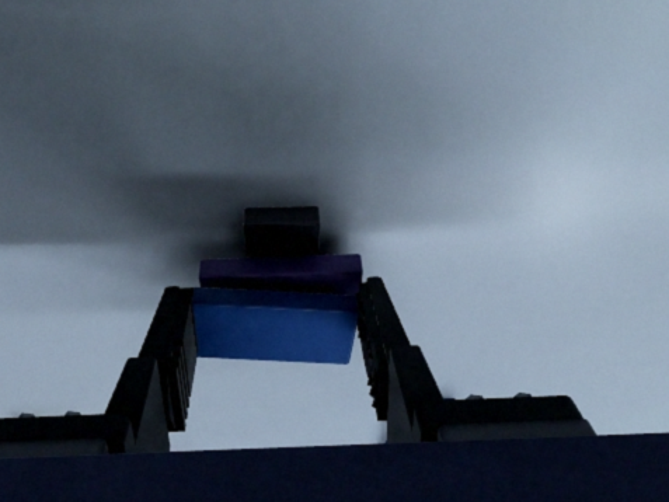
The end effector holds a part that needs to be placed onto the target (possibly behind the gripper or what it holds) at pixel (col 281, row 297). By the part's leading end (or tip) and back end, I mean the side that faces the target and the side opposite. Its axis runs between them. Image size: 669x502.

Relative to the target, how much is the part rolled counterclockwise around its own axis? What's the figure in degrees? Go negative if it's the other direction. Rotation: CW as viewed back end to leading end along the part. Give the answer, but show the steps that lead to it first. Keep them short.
Across its leading end, its midline runs from x=191, y=313 to x=352, y=322
Matched to the target, that would run from x=192, y=321 to x=353, y=314
So it's rolled about 7° clockwise
Final answer: -7

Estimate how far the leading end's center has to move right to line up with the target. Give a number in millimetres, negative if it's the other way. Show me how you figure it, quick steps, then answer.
Leading end at x=272, y=318, target at x=281, y=297
Gap along the axis ≈ 5.4 mm
Pushed straight on, it lands at x=272, y=301
Its miss has a component of 9.5 px left
Scale that way ≈ 3.69 px/mm
Offset = 9.5 / 3.69 = 2.6 mm
Final answer: 2.6

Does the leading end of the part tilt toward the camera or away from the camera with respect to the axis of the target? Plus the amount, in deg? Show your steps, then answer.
If it were straight, the part would be seen about 54° from end-on
It's seen about 41° from end-on
Its back end leans 54 - 41 = 13° toward the camera, so its leading end points away from the camera
Final answer: away, 13°

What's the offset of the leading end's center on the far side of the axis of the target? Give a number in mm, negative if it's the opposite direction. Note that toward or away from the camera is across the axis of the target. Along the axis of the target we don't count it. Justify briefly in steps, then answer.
Leading end at x=272, y=318, target at x=281, y=297
Gap along the axis ≈ 5.4 mm
Pushed straight on, it lands at x=272, y=301
Its miss has a component of 3.9 px away from the camera
Scale that way ≈ 2.25 px/mm
Offset = 3.9 / 2.25 = 1.7 mm
Final answer: 1.7

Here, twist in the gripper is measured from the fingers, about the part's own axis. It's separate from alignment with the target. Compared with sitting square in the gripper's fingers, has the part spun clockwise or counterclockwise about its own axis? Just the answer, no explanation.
clockwise

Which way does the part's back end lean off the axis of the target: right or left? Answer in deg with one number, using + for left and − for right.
0

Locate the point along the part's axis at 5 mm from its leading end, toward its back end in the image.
x=272, y=330

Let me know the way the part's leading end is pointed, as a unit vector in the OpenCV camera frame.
[0.00, -0.61, 0.79]

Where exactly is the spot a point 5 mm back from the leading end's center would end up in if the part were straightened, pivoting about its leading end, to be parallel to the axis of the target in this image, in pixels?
x=272, y=333
